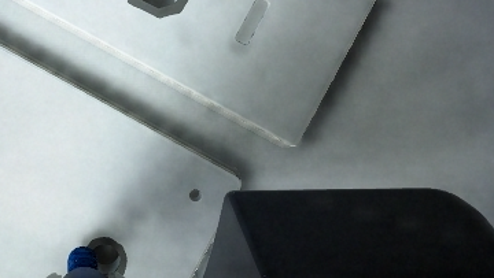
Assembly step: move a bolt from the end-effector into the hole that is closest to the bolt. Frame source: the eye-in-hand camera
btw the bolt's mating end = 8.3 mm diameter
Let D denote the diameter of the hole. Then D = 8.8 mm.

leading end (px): (82, 260)
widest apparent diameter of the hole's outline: 31 px
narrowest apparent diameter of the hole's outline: 30 px
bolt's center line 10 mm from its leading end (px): (83, 274)
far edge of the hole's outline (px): (103, 275)
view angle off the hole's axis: 17°
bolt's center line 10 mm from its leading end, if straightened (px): (80, 271)
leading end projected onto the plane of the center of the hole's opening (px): (83, 255)

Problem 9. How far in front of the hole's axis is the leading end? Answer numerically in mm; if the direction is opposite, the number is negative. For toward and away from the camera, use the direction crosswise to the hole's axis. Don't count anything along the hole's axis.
0.6

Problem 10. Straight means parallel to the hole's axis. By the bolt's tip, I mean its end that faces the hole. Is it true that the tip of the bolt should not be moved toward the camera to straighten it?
Yes

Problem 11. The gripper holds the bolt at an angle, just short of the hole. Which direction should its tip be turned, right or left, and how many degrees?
Right, 4 degrees

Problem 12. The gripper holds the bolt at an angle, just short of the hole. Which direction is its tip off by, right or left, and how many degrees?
Left, 4 degrees

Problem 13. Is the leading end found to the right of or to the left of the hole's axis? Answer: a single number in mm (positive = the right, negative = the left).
-6.2
